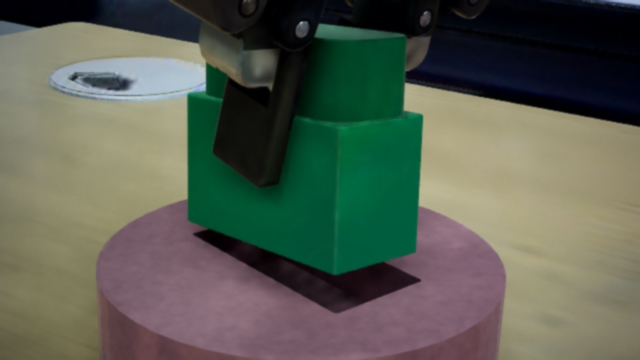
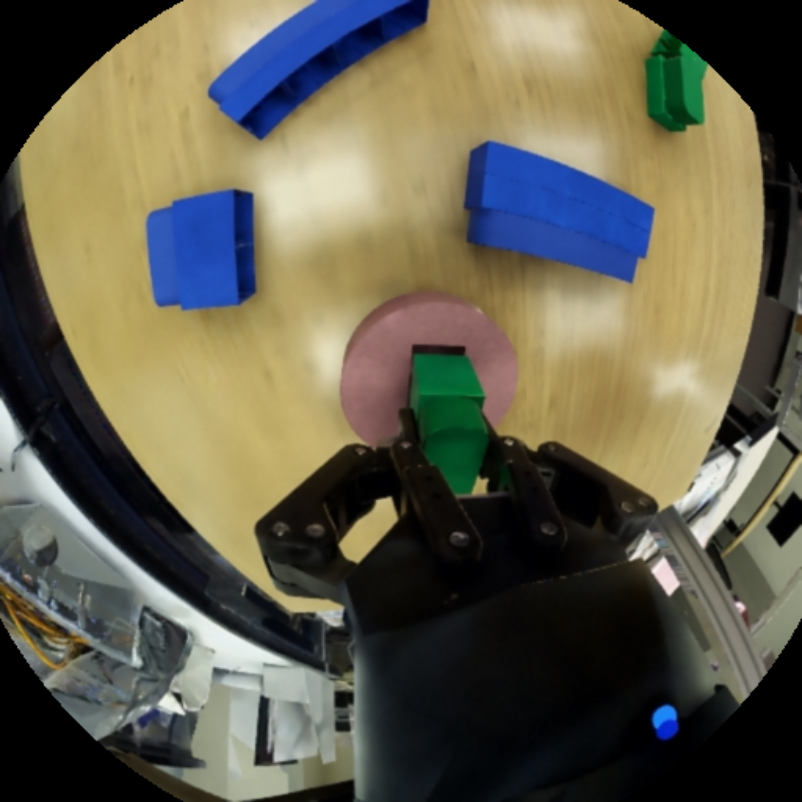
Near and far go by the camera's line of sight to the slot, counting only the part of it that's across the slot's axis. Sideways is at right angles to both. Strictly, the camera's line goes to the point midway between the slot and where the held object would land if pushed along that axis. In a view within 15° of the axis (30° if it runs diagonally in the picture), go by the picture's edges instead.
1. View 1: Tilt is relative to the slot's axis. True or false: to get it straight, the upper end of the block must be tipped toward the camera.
True
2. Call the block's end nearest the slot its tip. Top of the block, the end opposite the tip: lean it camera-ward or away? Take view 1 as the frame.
Camera-ward
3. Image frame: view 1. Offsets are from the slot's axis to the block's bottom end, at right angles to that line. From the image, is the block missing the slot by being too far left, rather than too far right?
Yes
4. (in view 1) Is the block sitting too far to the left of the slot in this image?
Yes
